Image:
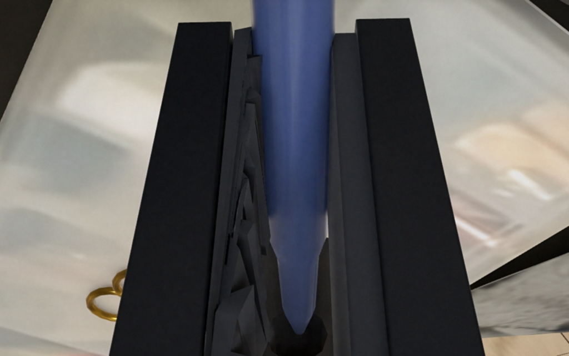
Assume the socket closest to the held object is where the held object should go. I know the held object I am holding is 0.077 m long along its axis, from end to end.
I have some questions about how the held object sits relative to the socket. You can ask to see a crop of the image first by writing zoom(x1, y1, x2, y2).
zoom(210, 176, 390, 356)
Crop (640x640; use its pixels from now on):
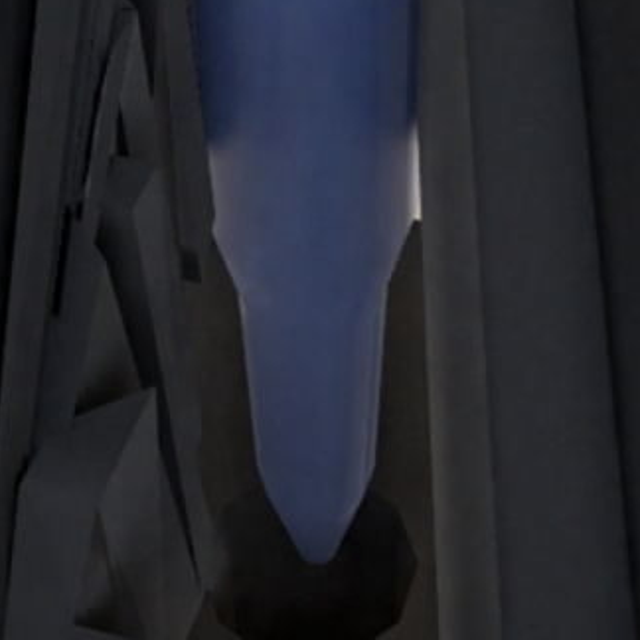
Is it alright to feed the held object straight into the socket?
Not yet. Swing the held object's rear end 5° closer to the camera, pivoting on its leading end. Then slide it straight in.
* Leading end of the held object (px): (317,548)
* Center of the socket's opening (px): (309,563)
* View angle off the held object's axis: 34°
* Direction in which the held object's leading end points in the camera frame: [0.03, 0.75, 0.66]
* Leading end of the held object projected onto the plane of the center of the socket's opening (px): (318,566)
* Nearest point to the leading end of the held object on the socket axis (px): (308,545)
